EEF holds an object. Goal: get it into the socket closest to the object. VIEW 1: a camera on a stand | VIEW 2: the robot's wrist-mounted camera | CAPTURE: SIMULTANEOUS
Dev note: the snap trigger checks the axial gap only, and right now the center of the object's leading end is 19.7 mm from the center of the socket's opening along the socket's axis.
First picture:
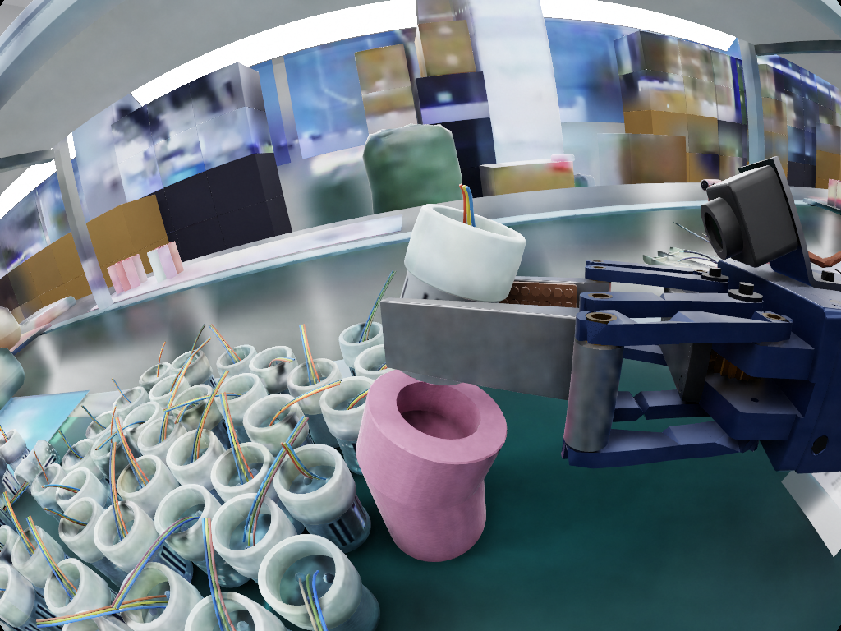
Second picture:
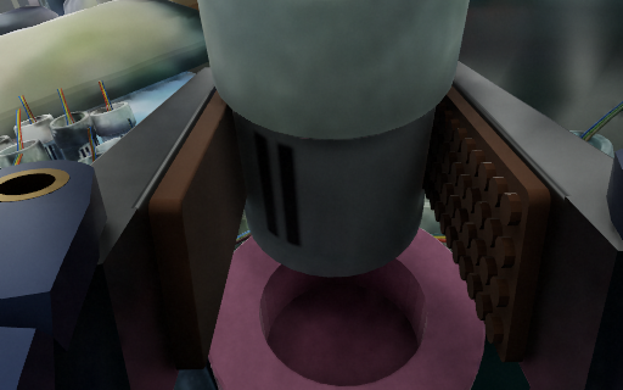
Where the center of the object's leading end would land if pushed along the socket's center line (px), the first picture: (416, 398)
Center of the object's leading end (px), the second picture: (333, 206)
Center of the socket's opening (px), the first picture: (439, 408)
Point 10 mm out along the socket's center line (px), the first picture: (446, 388)
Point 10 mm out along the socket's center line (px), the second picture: (343, 277)
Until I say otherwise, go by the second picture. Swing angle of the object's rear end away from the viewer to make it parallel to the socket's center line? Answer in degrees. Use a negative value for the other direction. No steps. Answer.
2
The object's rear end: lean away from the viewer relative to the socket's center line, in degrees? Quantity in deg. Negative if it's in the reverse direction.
-2
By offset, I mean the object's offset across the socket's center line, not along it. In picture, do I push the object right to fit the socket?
Yes
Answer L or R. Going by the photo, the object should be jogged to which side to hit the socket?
R
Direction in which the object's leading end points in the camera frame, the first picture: [-0.27, 0.87, 0.42]
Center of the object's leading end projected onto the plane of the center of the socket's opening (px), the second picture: (333, 267)
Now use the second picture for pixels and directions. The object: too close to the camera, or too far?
Too far
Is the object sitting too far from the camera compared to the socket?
Yes
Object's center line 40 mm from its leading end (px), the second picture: (332, 16)
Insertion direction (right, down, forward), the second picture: [0.03, 0.70, 0.71]
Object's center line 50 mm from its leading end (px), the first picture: (472, 227)
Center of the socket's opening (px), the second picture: (342, 306)
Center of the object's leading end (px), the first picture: (428, 357)
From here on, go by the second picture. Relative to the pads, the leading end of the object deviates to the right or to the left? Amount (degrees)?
0°
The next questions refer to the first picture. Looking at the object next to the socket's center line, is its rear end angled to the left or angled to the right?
Right
